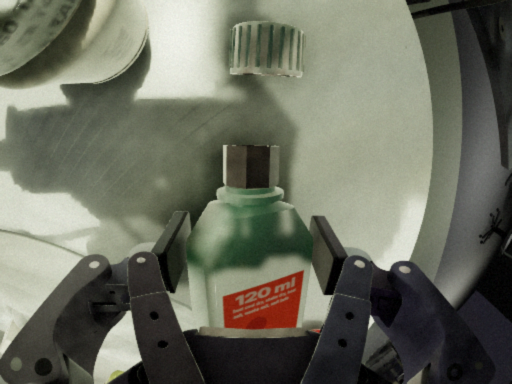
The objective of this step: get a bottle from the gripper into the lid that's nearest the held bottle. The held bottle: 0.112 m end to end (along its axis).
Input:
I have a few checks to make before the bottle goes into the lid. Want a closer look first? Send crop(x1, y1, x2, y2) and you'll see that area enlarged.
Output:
crop(110, 0, 390, 280)
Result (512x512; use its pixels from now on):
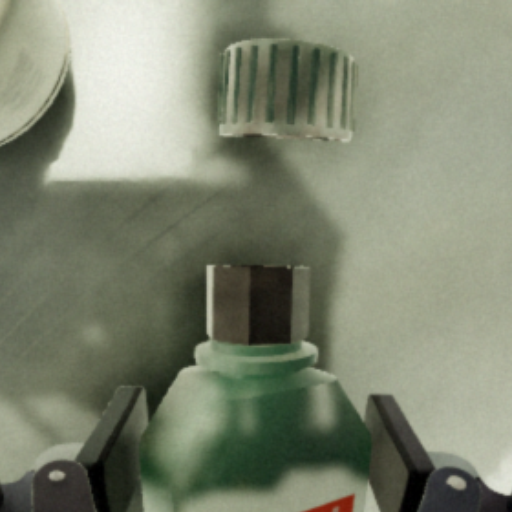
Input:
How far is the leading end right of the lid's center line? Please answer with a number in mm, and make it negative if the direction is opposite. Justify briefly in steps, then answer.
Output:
Leading end at (257, 265), lid at (285, 135)
Gap along the axis ≈ 31.1 mm
Pushed straight in, it lands at (263, 134)
Its miss has a component of 21.8 px left
Scale that way ≈ 4.42 px/mm
Offset = 21.8 / 4.42 = 4.9 mm
=> -4.9
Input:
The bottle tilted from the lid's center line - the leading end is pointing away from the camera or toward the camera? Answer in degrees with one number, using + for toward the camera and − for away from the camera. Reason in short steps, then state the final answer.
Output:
If it were straight, the bottle would be seen about 104° from end-on
It's seen about 91° from end-on
Its rear end leans 104 - 91 = 13° toward the camera, so its leading end points away from the camera
=> -13
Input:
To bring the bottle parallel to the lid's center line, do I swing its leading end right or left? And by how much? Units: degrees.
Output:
Right, 1°
